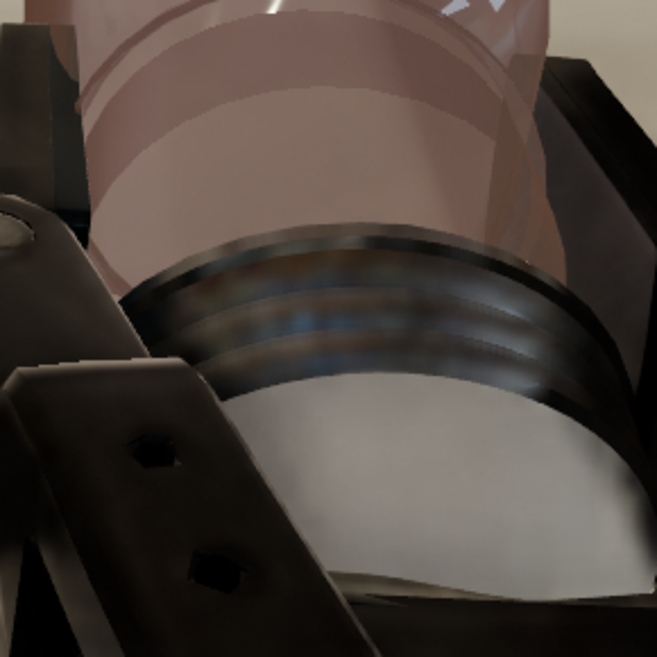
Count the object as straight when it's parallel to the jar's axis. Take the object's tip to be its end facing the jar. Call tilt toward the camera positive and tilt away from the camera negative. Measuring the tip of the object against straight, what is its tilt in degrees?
+8°
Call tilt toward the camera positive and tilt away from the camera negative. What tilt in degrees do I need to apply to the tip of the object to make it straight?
-8°
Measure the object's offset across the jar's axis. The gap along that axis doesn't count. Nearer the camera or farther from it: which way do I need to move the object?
Nearer the camera.
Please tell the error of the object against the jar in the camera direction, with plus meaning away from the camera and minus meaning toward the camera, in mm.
+10.2 mm
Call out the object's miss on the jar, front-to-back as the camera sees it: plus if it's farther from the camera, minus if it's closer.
+10.2 mm
